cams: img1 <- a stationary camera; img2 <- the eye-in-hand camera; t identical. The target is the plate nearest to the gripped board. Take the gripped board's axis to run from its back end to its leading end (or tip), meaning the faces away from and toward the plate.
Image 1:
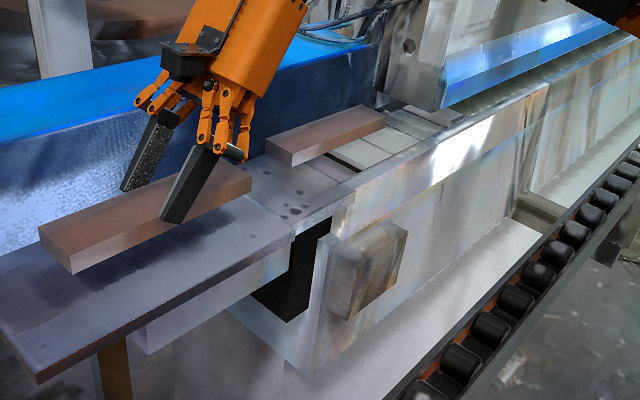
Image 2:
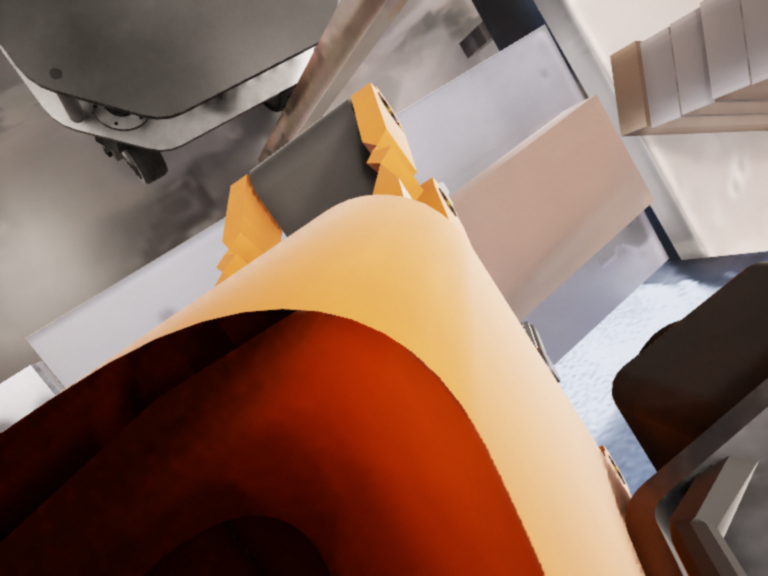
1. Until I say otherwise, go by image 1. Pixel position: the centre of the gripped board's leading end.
[156, 215]
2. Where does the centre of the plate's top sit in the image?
[142, 249]
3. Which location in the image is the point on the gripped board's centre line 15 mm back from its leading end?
[156, 200]
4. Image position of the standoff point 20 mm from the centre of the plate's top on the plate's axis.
[141, 231]
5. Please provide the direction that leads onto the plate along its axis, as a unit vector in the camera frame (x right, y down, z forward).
[-0.11, 0.83, 0.55]
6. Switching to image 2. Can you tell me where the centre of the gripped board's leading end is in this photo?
[431, 290]
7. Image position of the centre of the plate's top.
[423, 288]
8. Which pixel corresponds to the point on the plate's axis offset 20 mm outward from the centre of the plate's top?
[446, 286]
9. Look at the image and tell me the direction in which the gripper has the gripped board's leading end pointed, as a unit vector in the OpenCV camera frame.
[-0.36, 0.04, 0.93]
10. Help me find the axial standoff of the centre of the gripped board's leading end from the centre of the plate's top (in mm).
34.3 mm
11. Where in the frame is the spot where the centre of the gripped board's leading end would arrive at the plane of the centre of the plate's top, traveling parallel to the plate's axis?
[393, 293]
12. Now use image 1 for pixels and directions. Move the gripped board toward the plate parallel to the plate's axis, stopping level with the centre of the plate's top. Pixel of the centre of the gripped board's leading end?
[159, 247]
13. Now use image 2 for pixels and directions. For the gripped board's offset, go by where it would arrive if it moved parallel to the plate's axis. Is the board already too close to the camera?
Yes
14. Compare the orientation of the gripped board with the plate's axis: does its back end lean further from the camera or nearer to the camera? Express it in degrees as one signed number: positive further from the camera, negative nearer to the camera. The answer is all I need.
0
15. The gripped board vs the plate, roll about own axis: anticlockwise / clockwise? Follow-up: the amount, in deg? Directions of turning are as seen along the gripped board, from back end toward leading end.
anticlockwise, 1°
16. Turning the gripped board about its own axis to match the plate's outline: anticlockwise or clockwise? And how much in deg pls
clockwise, 1°
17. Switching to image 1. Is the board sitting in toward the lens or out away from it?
out
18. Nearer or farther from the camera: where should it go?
nearer
